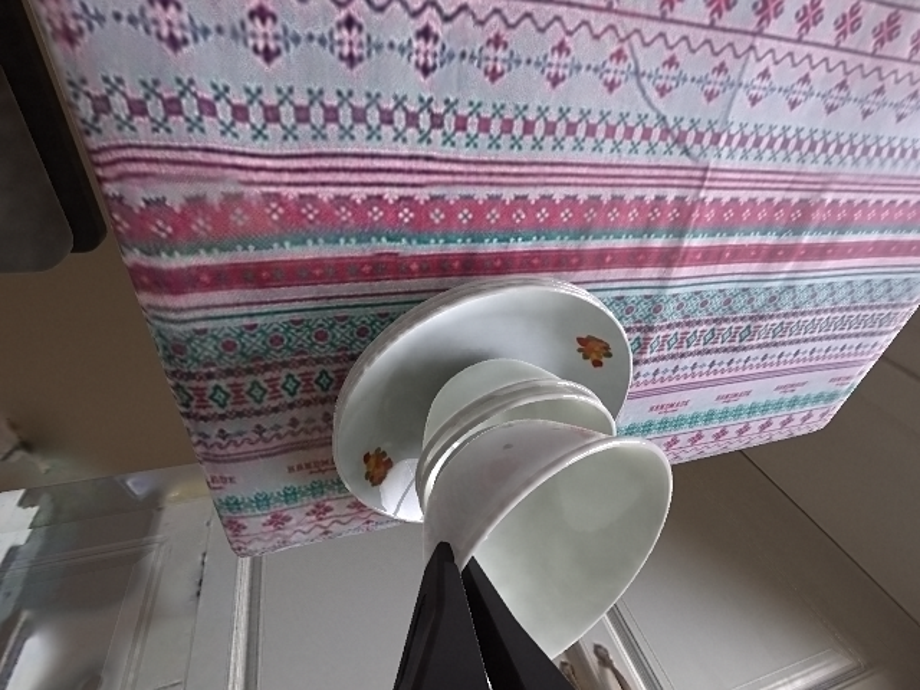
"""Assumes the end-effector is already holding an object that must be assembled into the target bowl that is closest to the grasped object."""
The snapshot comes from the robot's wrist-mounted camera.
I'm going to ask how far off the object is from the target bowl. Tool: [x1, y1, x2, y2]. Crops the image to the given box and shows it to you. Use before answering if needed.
[240, 170, 730, 660]
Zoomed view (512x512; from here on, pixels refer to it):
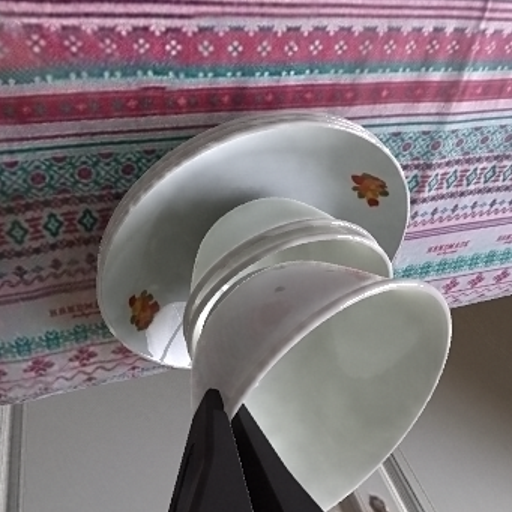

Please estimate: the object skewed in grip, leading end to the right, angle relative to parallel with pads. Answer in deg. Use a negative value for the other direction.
-24

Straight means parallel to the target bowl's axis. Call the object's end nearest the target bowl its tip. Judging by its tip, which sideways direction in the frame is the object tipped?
Left

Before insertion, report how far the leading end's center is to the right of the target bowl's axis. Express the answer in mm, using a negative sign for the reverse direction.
-16.3

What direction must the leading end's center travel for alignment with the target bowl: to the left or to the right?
right

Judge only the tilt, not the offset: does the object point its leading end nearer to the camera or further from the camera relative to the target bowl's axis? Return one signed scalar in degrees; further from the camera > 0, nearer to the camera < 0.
4

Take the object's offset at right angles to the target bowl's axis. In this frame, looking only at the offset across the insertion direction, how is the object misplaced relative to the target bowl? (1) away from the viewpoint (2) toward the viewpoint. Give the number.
2
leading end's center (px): [256, 320]
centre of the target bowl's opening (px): [294, 318]
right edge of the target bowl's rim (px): [387, 274]
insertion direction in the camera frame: [-0.29, -0.57, 0.77]
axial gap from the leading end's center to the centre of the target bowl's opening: 11.3 mm
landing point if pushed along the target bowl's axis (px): [247, 299]
